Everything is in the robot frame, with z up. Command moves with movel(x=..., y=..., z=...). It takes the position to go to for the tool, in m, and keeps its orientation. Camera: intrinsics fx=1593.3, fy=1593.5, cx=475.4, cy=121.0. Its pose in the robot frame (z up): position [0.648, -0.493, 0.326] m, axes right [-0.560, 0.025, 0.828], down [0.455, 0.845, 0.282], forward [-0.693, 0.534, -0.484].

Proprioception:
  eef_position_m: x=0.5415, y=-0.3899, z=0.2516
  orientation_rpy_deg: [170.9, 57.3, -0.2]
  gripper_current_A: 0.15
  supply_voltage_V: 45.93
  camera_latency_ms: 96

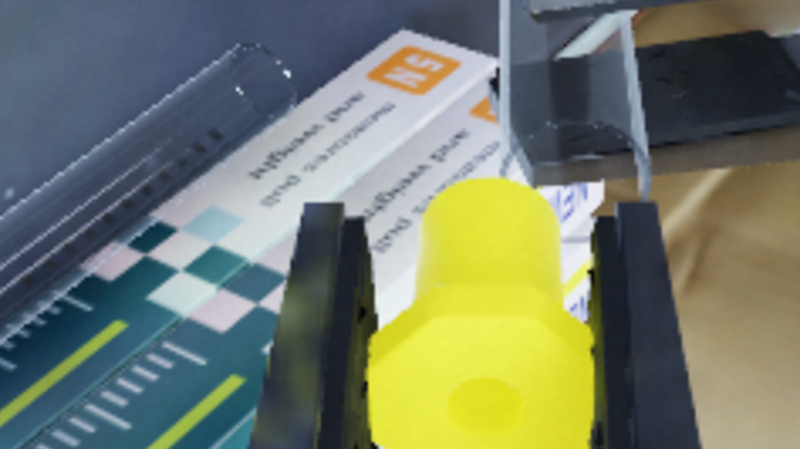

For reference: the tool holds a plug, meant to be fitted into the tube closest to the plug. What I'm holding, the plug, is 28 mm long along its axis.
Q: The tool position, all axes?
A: x=0.5415, y=-0.3899, z=0.2516
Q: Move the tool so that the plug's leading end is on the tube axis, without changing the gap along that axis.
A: movel(x=0.5359, y=-0.3849, z=0.2602)
